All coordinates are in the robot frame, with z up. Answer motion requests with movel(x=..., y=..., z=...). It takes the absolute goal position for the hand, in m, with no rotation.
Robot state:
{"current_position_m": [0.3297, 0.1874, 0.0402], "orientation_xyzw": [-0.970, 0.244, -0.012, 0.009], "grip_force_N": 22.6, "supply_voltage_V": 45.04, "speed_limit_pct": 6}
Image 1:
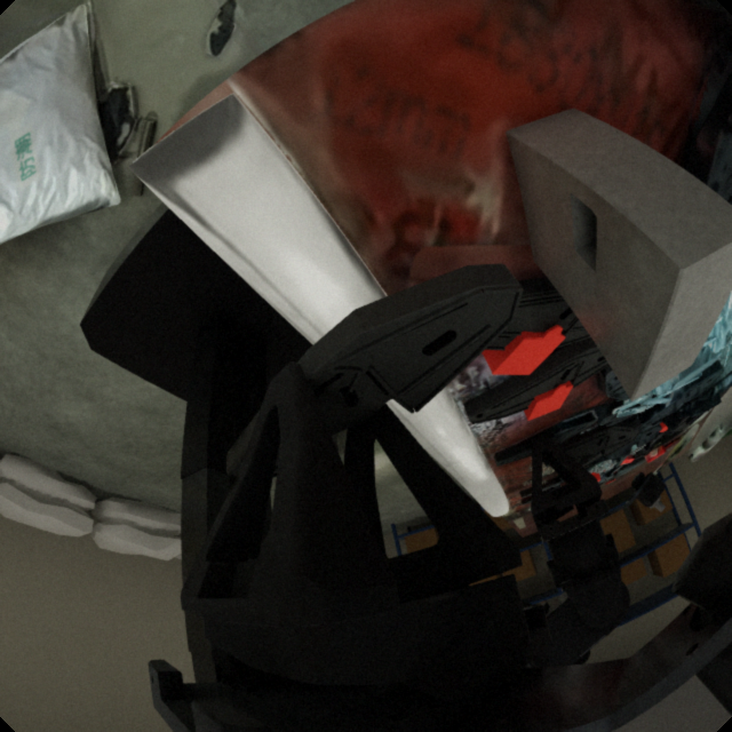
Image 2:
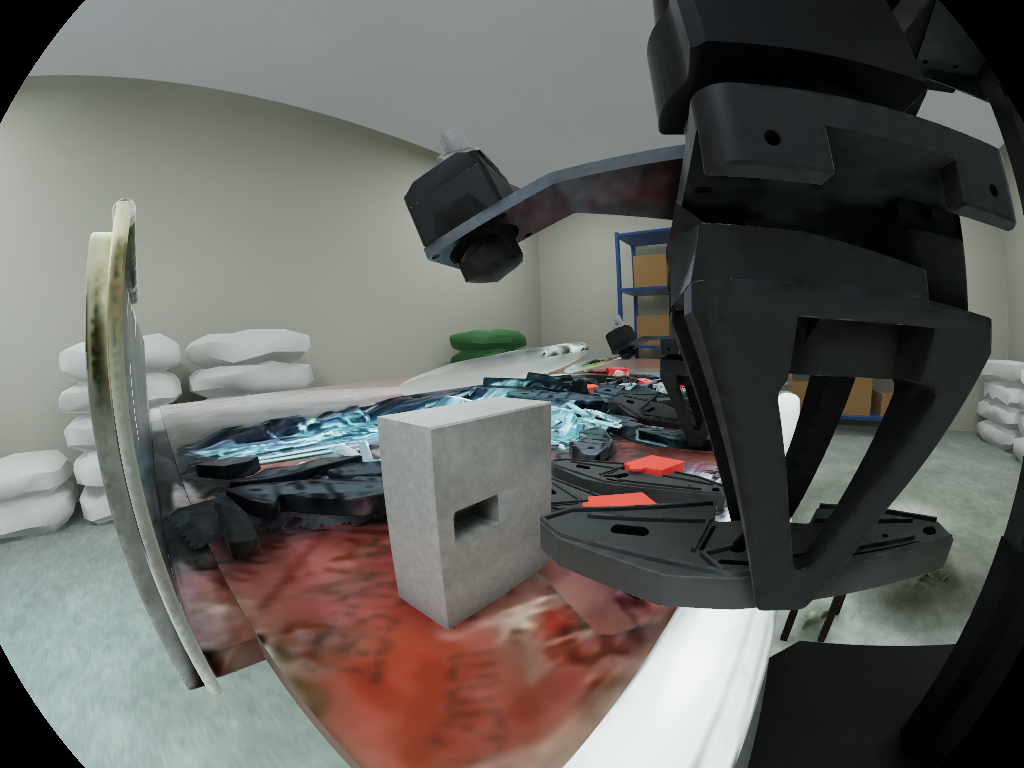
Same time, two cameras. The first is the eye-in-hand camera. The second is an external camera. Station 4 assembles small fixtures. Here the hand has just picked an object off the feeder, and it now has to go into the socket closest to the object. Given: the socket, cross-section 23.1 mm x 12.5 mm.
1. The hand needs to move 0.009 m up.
movel(x=0.3297, y=0.1874, z=0.0492)
